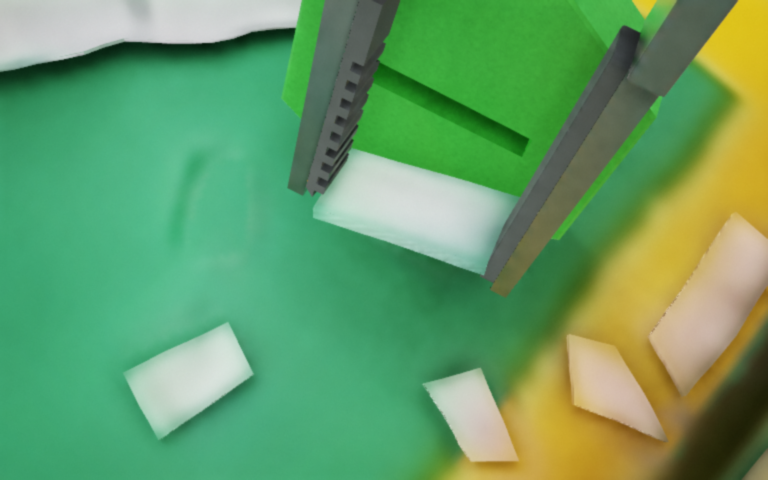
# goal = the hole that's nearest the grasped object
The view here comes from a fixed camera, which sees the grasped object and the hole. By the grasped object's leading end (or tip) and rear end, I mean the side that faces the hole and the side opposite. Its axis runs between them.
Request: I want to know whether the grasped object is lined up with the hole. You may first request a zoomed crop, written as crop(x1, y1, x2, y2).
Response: crop(320, 0, 670, 350)
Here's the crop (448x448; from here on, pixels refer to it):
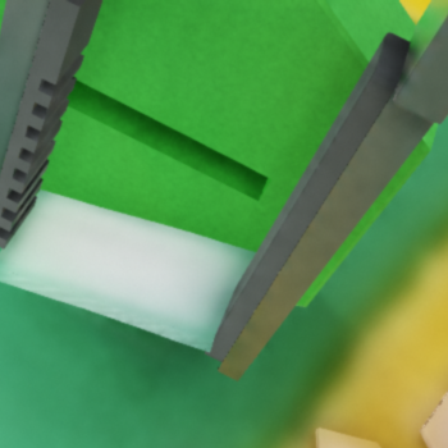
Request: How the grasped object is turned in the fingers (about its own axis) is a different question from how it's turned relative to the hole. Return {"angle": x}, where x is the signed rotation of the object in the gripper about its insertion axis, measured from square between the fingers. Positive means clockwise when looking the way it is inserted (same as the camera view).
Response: {"angle": -11.7}
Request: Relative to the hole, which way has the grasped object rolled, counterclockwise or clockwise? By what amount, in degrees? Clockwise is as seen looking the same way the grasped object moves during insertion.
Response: Counterclockwise, 13.2 degrees
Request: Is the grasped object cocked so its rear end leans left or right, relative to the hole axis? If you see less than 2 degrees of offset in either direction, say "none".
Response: none
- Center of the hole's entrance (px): (162, 138)
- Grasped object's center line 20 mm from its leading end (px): (103, 307)
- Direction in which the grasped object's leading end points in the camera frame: [0.37, -0.69, 0.62]
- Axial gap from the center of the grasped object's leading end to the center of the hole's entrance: 0.0209 m
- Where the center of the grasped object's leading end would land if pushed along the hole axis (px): (185, 148)
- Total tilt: 1.0 degrees
